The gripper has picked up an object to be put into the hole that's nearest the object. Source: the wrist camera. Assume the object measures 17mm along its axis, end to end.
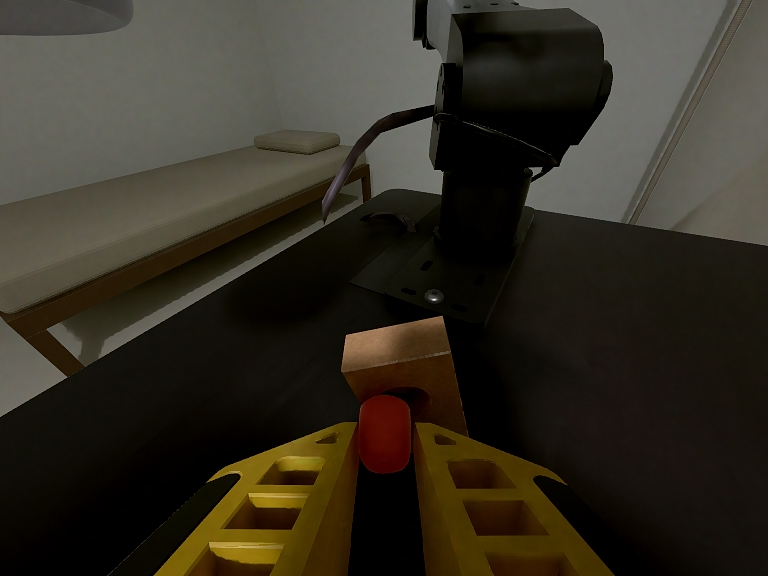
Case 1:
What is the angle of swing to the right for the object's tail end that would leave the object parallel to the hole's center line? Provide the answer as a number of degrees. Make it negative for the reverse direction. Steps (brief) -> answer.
Leading end at (385,410)
10 mm back along its center line: (384,440)
If it were straight, that would be at (385,441)
The difference has a component of 0.2 px to the left
At about 3.38 px/mm, that's 0.2 / 3.38 = 0.1 mm
Its tail end leans asin(0.1 / 10) = 1° that way, so its leading end points to the right
Answer: 1
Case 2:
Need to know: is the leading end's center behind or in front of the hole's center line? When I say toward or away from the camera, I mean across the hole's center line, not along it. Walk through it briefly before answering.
Leading end at (385,410), hole at (403,403)
Gap along the axis ≈ 3.4 mm
Pushed straight in, it lands at (385,400)
Its miss has a component of 3.2 px toward the viewer
Scale that way ≈ 1.67 px/mm
Offset = 3.2 / 1.67 = 1.9 mm
Answer: in front
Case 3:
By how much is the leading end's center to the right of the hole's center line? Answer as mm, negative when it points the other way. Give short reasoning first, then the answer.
Leading end at (385,410), hole at (403,403)
Gap along the axis ≈ 3.4 mm
Pushed straight in, it lands at (385,400)
Its miss has a component of 18.6 px to the left
Scale that way ≈ 2.98 px/mm
Offset = 18.6 / 2.98 = 6.2 mm
Answer: -6.2
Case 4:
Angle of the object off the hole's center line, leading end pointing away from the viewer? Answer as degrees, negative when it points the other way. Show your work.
Leading end at (385,410)
10 mm back along its center line: (384,440)
If it were straight, that would be at (385,441)
The difference has a component of 1.3 px toward the viewer
At about 1.63 px/mm, that's 1.3 / 1.63 = 0.8 mm
Its tail end leans asin(0.8 / 10) = 5° that way, so its leading end points away from the viewer
Answer: 5
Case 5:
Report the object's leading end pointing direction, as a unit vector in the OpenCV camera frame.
[0.01, -0.54, 0.84]
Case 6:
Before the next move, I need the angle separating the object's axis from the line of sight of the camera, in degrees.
55°
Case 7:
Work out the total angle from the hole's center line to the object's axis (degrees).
5°
